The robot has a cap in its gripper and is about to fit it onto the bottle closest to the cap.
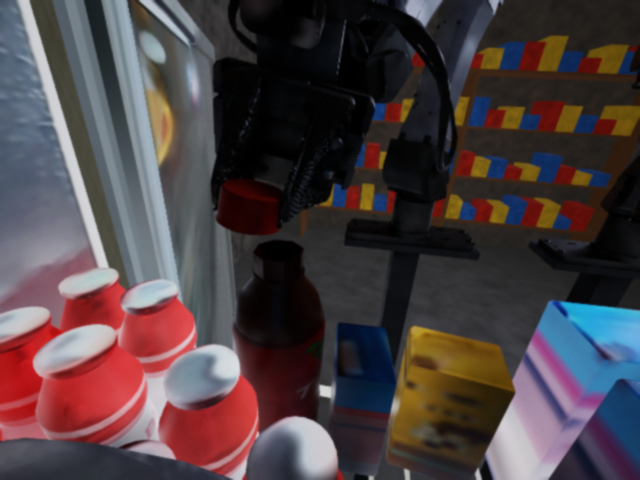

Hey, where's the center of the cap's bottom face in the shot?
(249, 220)
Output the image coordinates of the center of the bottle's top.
(279, 250)
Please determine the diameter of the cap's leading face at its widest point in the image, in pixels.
67 px
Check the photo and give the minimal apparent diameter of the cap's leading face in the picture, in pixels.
26 px
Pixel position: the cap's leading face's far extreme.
(250, 208)
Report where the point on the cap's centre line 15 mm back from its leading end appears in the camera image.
(254, 190)
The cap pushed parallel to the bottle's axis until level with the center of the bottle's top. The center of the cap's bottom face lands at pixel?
(250, 245)
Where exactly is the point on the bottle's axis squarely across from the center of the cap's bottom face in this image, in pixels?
(278, 224)
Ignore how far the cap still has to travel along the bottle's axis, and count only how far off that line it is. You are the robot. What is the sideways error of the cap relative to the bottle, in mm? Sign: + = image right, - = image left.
-13.5 mm
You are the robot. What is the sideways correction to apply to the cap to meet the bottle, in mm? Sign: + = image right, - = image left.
+13.5 mm
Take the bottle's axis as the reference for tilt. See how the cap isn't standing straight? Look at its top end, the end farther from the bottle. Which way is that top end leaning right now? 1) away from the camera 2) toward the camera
2
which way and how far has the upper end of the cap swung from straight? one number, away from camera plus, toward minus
-2°
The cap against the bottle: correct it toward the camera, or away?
toward the camera
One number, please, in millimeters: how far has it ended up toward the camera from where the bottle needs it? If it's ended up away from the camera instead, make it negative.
-6.1 mm
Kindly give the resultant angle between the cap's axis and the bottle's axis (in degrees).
11°
